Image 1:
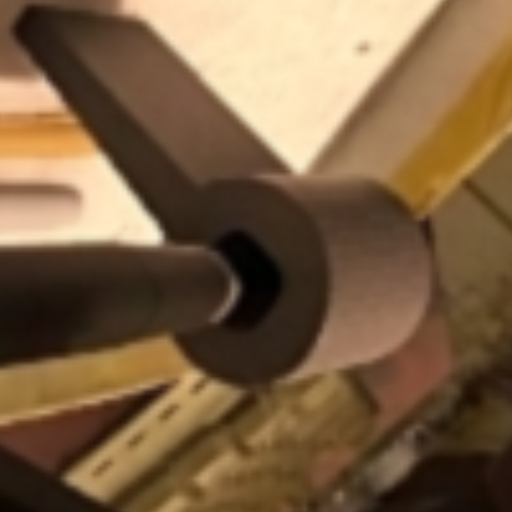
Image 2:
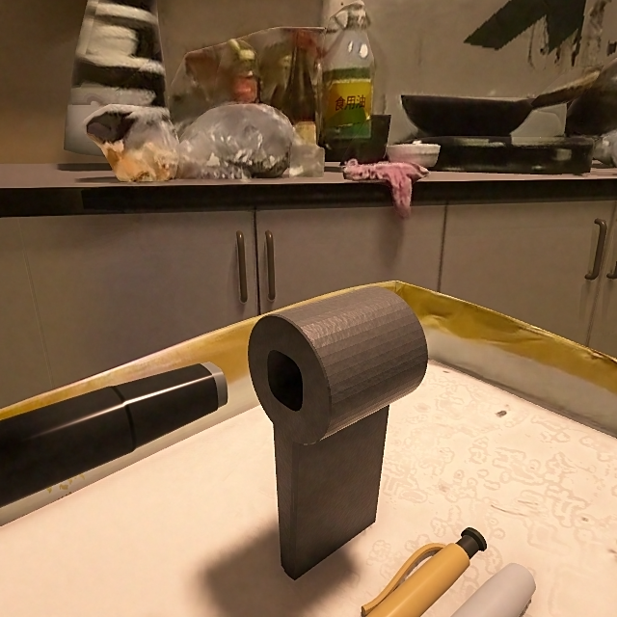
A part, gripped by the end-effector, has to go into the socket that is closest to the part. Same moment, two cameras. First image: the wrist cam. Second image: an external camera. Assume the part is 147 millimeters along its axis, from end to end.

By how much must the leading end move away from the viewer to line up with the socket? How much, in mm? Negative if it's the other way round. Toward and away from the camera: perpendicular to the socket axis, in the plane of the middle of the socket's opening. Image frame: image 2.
-1.8
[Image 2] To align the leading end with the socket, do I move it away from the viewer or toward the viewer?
Toward
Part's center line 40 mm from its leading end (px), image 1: (54, 301)
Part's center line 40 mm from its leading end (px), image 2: (53, 443)
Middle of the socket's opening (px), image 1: (238, 281)
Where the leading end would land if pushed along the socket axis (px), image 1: (266, 278)
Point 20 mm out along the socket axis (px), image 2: (222, 404)
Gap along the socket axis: 18.2 mm
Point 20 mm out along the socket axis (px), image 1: (174, 289)
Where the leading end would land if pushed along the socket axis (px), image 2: (274, 362)
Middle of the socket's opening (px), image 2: (284, 380)
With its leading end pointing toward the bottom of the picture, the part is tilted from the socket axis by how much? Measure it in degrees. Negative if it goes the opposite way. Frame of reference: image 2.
0
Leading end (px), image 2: (218, 382)
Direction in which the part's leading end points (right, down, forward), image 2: [0.77, -0.24, 0.59]
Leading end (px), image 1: (209, 286)
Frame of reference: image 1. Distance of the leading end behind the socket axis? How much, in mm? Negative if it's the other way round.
-6.1
